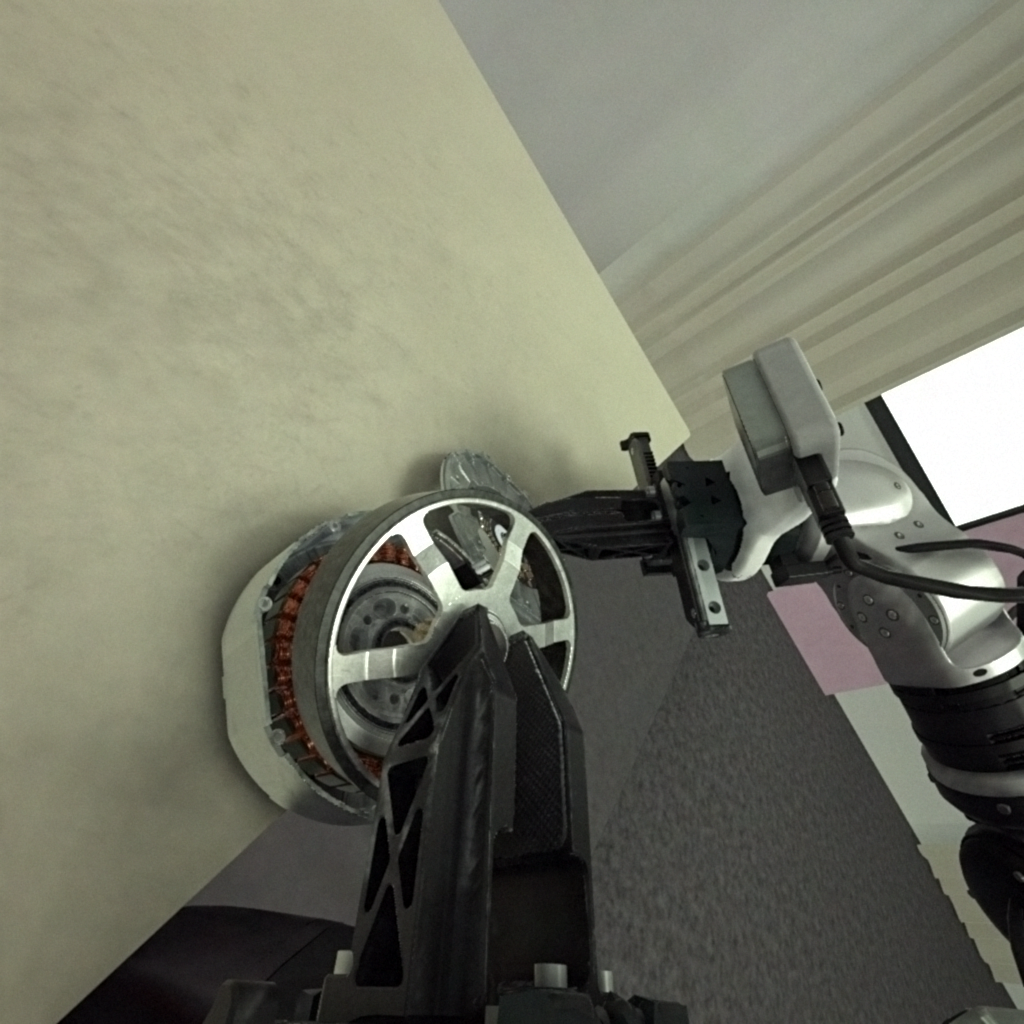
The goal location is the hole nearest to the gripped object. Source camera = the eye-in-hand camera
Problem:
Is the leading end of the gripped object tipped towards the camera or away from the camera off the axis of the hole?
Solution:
away

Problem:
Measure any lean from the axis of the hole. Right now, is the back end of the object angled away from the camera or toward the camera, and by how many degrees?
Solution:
Toward the camera, 11.8 degrees
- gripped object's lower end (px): (421, 633)

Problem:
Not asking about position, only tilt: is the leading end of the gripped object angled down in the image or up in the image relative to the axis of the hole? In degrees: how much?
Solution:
up, 19.3 deg

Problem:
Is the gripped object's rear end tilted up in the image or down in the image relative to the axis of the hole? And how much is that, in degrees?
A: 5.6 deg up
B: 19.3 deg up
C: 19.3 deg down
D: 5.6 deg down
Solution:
C
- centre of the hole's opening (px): (403, 650)
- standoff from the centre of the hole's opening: 11.0 mm
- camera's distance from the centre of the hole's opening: 18.1 cm
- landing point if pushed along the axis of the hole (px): (400, 642)
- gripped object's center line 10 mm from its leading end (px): (439, 637)
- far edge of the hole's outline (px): (420, 643)
